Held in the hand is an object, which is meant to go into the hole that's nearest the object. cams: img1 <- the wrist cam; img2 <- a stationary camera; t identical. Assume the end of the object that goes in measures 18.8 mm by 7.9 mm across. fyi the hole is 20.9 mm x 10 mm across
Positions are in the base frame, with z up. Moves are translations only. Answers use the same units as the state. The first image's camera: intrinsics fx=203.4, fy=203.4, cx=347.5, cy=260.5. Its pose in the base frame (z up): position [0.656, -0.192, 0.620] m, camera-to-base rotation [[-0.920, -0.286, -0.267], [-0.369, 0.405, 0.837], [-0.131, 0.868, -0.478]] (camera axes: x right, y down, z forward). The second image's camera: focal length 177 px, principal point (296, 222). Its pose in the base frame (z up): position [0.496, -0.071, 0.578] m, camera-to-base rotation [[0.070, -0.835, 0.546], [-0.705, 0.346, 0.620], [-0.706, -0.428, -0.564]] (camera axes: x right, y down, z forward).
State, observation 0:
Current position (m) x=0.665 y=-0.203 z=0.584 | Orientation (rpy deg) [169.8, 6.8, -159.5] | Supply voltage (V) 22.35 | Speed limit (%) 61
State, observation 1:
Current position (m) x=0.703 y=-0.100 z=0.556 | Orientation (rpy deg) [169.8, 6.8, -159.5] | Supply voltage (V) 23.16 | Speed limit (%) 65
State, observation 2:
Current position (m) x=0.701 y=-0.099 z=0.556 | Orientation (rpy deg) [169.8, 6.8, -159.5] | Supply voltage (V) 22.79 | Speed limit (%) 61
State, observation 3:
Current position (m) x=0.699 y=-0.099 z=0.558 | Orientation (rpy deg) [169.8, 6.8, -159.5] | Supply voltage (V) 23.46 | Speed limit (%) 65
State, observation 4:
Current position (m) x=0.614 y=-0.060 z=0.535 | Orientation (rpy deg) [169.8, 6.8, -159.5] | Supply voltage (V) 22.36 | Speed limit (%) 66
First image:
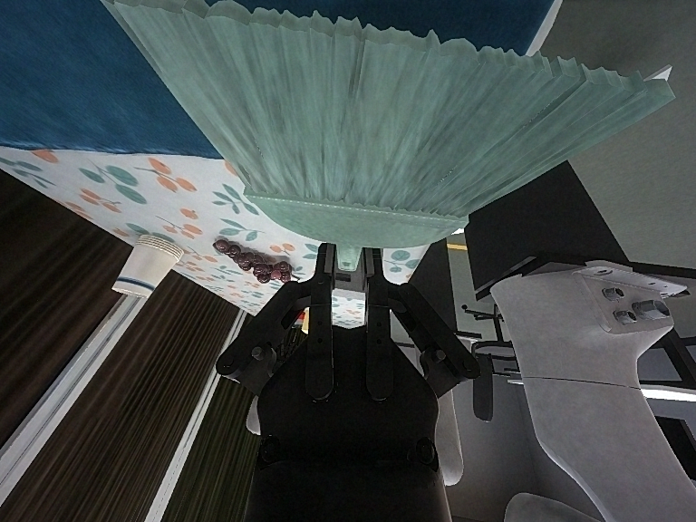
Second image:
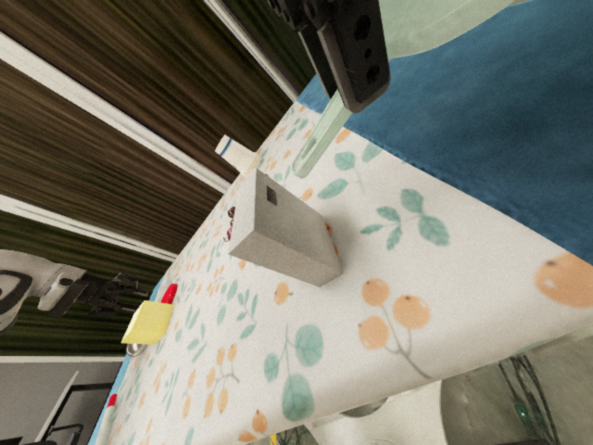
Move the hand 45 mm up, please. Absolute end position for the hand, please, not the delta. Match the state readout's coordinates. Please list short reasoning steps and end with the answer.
Now at x=0.614 y=-0.060 z=0.535
Move by x=0.000 y=0.000 z=0.045
x: 0.614 + 0.000 = 0.614
y: -0.060 + 0.000 = -0.060
z: 0.535 + 0.045 = 0.580
So: x=0.614 y=-0.060 z=0.580

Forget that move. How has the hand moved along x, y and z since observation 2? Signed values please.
x=-0.087 y=0.039 z=-0.021

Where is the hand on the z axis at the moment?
0.535
